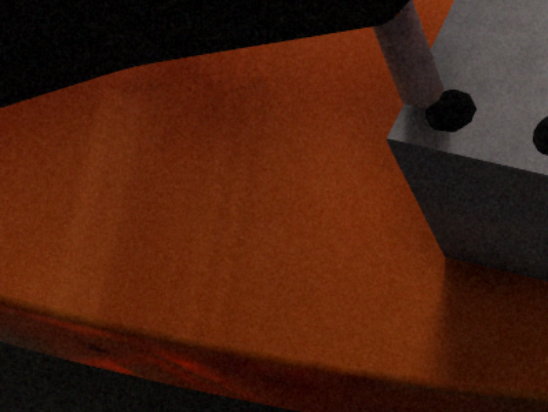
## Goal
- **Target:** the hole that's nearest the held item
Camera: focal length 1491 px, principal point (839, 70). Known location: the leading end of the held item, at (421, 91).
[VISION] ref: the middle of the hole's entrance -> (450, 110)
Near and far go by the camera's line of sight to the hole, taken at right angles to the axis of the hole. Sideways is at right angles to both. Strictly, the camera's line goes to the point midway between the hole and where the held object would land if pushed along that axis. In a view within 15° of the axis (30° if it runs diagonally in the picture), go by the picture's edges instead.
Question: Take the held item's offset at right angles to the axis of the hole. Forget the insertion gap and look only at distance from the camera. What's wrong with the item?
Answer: Too far from the camera.

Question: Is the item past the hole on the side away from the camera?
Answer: Yes

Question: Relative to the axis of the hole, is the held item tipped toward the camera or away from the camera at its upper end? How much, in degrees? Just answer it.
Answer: 1° away

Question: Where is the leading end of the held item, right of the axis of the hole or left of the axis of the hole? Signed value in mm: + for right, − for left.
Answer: -2.7

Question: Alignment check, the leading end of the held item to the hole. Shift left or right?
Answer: right
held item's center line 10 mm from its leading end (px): (407, 51)
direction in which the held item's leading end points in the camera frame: [-0.02, 0.57, 0.82]
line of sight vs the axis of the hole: 35°
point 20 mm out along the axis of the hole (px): (419, 34)
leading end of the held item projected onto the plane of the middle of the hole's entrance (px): (427, 103)
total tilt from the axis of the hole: 2°
